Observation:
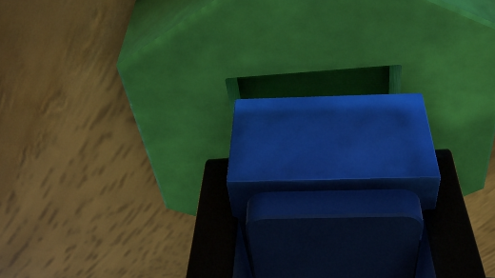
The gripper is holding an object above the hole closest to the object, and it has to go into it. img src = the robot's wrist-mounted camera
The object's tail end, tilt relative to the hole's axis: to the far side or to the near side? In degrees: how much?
far side, 0.8 deg
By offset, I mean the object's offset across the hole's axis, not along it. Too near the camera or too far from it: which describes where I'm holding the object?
Too near the camera.
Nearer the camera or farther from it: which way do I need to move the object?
Farther from it.
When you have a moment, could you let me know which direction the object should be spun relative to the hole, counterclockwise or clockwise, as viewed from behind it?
Counterclockwise
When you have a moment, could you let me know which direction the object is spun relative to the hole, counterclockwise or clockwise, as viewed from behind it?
Clockwise
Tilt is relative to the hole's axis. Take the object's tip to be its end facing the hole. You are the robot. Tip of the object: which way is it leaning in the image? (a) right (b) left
a
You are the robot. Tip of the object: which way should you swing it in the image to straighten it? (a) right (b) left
b
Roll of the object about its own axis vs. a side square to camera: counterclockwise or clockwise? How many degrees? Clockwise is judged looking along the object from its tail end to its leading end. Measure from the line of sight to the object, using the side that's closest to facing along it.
clockwise, 1.4 deg
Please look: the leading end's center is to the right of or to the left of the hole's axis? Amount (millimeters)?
right, 1.9 mm
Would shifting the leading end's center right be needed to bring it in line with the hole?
no
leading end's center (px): x=328, y=158
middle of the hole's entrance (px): x=316, y=134
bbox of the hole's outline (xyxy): [224, 64, 402, 191]
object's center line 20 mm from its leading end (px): x=332, y=246
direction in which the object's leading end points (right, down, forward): [0.04, -0.71, 0.70]
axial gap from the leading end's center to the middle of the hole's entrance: 10.7 mm
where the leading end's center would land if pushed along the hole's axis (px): x=324, y=120
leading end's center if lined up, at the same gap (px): x=319, y=172
